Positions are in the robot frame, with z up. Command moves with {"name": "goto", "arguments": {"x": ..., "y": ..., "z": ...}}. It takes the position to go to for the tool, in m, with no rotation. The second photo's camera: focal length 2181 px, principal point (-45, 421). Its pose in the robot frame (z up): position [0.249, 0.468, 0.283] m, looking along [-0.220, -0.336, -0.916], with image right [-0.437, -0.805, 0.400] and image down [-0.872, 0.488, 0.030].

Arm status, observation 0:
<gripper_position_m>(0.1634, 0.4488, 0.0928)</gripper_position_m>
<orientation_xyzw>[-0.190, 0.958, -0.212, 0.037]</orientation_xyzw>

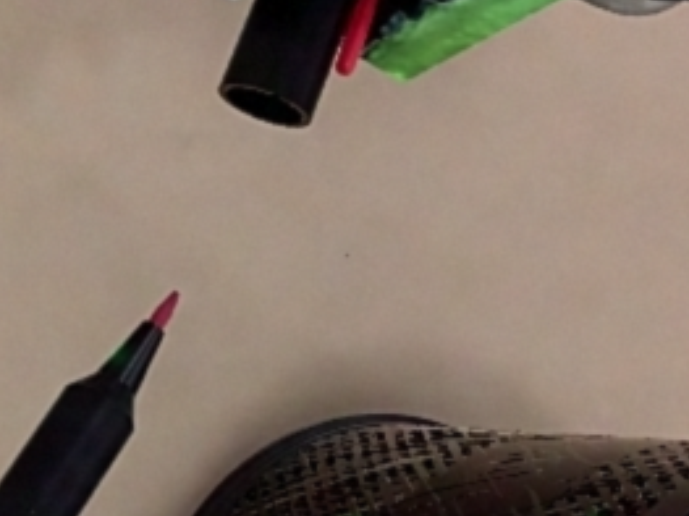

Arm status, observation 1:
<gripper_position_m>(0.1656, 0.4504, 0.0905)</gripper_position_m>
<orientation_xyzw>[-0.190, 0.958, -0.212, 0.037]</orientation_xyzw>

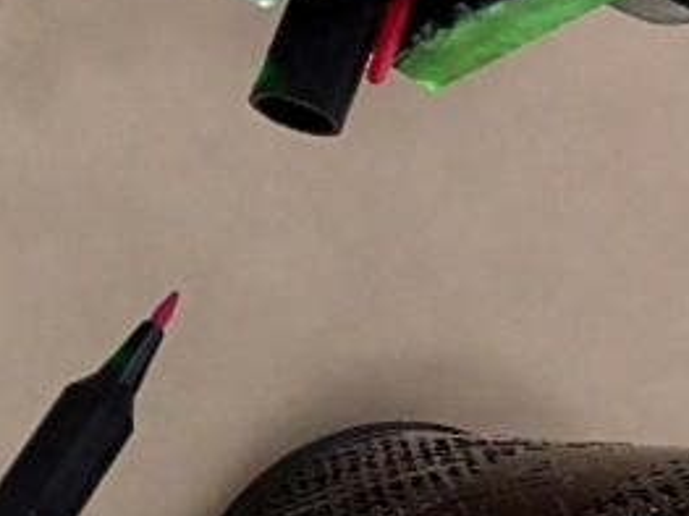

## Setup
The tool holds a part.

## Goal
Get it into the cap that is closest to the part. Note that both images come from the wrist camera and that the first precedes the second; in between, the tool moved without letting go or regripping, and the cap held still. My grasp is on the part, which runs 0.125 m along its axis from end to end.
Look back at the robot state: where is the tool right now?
(0.1656, 0.4504, 0.0905)
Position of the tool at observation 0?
(0.1634, 0.4488, 0.0928)
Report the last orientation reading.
[-0.190, 0.958, -0.212, 0.037]
